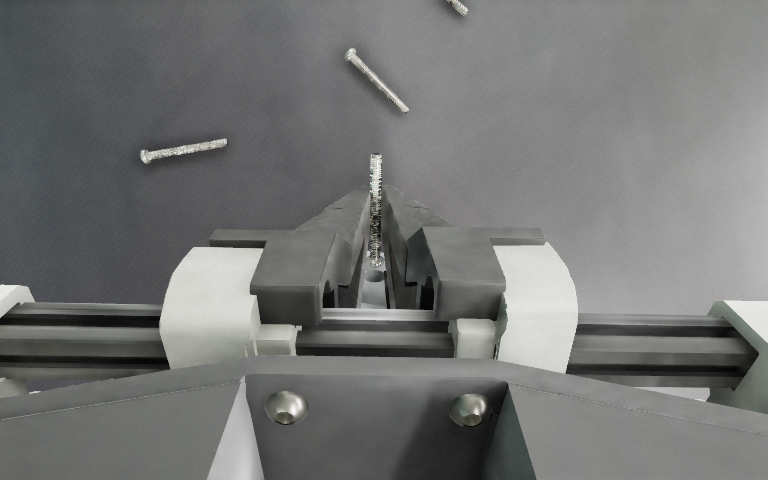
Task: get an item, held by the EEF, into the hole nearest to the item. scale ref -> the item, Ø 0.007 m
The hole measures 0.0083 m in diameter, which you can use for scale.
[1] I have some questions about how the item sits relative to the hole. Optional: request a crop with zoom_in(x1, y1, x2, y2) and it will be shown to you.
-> zoom_in(330, 180, 450, 300)
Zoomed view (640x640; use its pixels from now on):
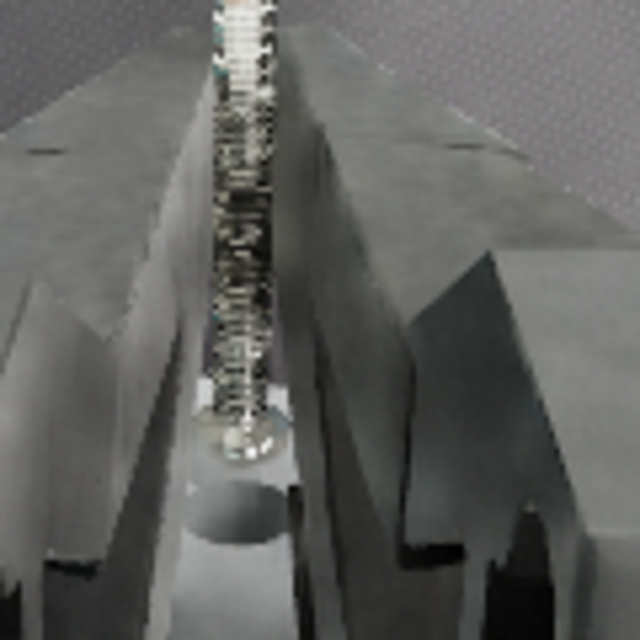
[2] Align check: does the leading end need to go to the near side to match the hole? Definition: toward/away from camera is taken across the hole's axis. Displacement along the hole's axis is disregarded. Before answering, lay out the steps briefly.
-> Leading end at (239, 454), hole at (238, 512)
Gap along the axis ≈ 2.3 mm
Pushed straight in, it lands at (239, 482)
Its miss has a component of 30.6 px to the far side
Scale that way ≈ 7.74 px/mm
Offset = 30.6 / 7.74 = 4.0 mm
Final answer: Yes
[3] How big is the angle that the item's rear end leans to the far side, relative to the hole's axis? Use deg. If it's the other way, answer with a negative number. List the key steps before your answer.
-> Leading end at (239, 454)
30 mm back along its center line: (245, 52)
If it were straight, that would be at (243, 55)
The difference has a component of 3.5 px to the far side
At about 5.79 px/mm, that's 3.5 / 5.79 = 0.6 mm
Its rear end leans asin(0.6 / 30) = 1° that way, so its leading end points to the near side
Final answer: 1
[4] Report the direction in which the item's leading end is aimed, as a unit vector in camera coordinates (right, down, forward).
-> [-0.02, 0.89, 0.46]
